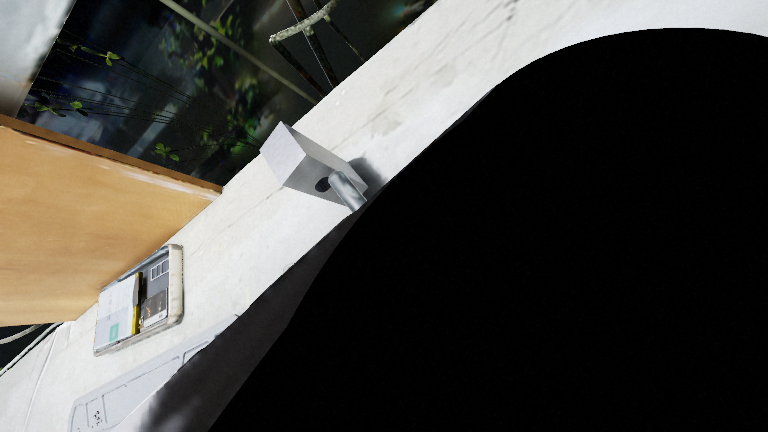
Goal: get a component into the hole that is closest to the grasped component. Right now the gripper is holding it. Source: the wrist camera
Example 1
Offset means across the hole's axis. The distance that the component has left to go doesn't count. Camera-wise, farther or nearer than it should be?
Nearer
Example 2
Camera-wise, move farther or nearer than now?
Farther
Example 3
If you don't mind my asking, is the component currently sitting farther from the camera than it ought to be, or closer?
closer
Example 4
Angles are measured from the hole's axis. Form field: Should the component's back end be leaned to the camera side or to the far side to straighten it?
The back end should be leaned 14° to the camera side.
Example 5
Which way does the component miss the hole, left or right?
right
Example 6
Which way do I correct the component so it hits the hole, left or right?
left
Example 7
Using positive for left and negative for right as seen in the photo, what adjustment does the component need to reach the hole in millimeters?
+7 mm
